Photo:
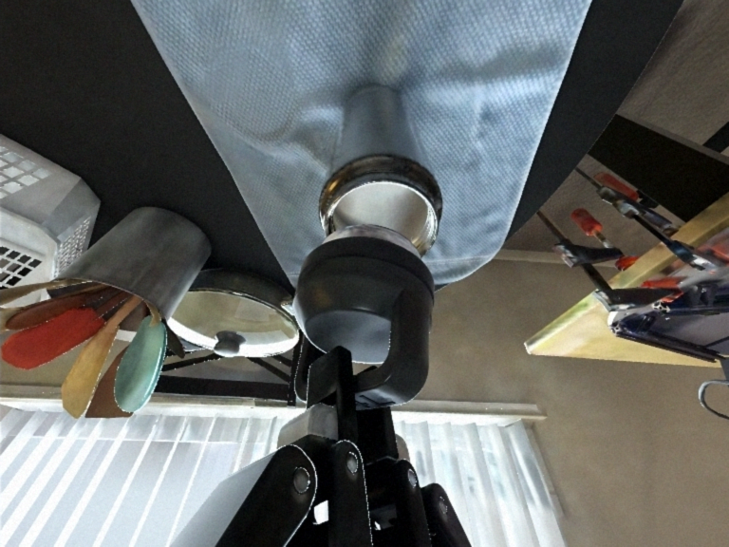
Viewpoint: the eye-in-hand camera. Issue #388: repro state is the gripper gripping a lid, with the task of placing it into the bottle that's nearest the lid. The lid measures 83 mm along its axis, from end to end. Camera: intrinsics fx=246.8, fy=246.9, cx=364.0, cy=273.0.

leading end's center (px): (369, 267)
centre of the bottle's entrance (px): (380, 234)
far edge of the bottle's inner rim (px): (380, 271)
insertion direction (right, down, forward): [0.01, -0.74, 0.67]
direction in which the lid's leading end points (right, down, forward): [0.12, -0.73, 0.67]
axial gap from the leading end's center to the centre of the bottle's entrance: 15 mm
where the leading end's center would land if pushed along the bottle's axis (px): (369, 251)
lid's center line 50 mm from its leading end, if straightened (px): (369, 337)
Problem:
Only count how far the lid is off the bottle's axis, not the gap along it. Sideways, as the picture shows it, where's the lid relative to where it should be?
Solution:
Too far left
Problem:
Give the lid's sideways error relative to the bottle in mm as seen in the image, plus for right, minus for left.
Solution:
-8 mm
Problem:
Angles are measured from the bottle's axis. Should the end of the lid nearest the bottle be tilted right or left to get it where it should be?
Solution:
left
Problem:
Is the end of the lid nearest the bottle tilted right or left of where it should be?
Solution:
right
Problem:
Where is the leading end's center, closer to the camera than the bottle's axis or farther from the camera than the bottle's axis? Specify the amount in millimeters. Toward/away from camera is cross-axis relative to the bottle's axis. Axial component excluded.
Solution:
farther, 14 mm
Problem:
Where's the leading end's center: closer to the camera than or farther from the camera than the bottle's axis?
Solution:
farther
